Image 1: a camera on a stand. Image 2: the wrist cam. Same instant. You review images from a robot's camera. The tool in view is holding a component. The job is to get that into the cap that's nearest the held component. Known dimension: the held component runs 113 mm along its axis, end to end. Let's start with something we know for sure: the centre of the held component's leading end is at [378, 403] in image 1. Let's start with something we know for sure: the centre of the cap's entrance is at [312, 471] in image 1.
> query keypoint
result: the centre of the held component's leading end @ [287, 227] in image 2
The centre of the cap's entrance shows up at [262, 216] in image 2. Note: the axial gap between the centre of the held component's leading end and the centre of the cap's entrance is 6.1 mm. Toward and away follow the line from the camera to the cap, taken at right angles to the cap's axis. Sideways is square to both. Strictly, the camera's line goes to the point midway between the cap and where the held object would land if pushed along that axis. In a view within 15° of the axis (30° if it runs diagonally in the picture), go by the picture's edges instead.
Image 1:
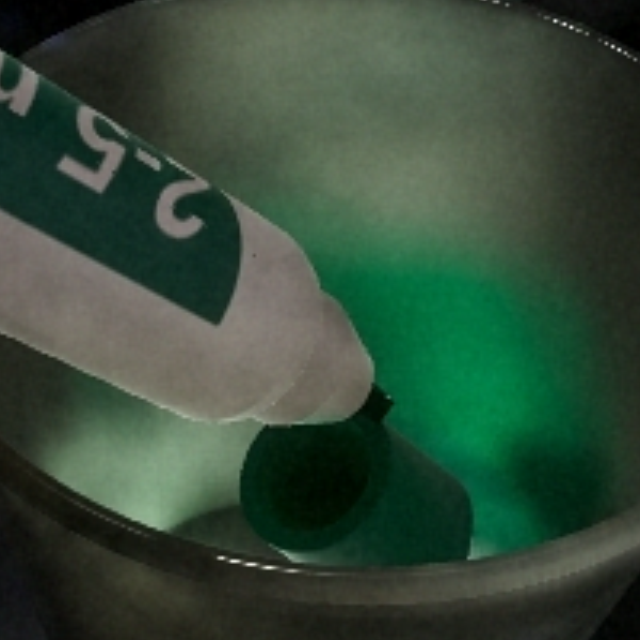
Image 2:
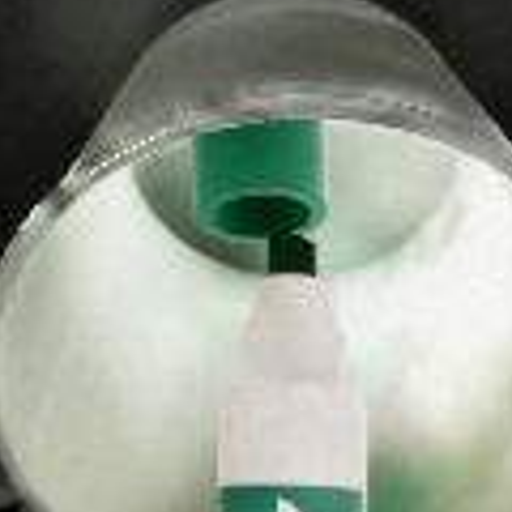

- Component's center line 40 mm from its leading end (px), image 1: [68, 232]
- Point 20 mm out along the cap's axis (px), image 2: [272, 366]
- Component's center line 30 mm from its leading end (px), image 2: [286, 482]
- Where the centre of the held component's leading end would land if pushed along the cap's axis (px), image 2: [283, 181]
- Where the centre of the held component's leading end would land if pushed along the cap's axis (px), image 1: [404, 429]
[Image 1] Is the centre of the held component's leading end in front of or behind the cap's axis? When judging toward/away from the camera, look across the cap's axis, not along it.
In front
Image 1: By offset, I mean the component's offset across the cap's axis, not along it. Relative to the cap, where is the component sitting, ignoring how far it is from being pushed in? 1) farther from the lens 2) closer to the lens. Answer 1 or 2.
2
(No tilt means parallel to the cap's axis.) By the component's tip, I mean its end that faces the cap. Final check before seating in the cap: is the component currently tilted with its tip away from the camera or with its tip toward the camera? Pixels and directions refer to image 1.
It is tilted with its tip 6° toward the camera.
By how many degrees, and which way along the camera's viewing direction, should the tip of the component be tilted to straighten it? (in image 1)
6° away from the camera
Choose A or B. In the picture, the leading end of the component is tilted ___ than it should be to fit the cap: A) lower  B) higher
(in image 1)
B
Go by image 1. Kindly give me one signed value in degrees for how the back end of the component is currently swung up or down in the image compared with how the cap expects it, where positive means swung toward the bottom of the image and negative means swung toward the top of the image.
+10°
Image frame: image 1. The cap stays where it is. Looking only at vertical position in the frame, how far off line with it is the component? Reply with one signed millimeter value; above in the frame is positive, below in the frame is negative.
+8.8 mm
